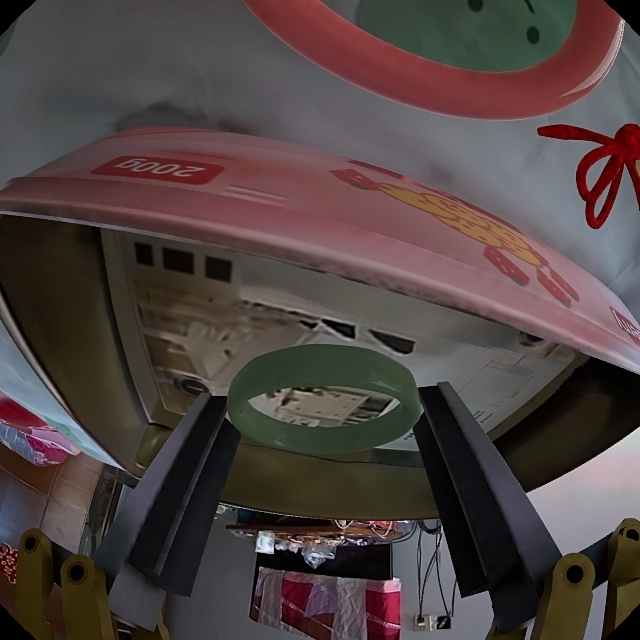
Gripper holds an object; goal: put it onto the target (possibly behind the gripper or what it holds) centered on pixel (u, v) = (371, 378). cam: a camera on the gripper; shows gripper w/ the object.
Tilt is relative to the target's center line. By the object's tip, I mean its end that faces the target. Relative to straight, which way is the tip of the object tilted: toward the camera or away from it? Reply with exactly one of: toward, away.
toward
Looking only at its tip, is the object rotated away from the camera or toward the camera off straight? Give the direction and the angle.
Toward the camera, 5°
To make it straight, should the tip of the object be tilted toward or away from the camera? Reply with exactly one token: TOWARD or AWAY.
AWAY
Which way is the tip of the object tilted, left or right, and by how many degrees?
Left, 2 degrees
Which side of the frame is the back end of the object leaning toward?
Right
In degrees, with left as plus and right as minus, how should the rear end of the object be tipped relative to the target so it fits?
+2°
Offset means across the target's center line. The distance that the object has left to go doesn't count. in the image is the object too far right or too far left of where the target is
too far left
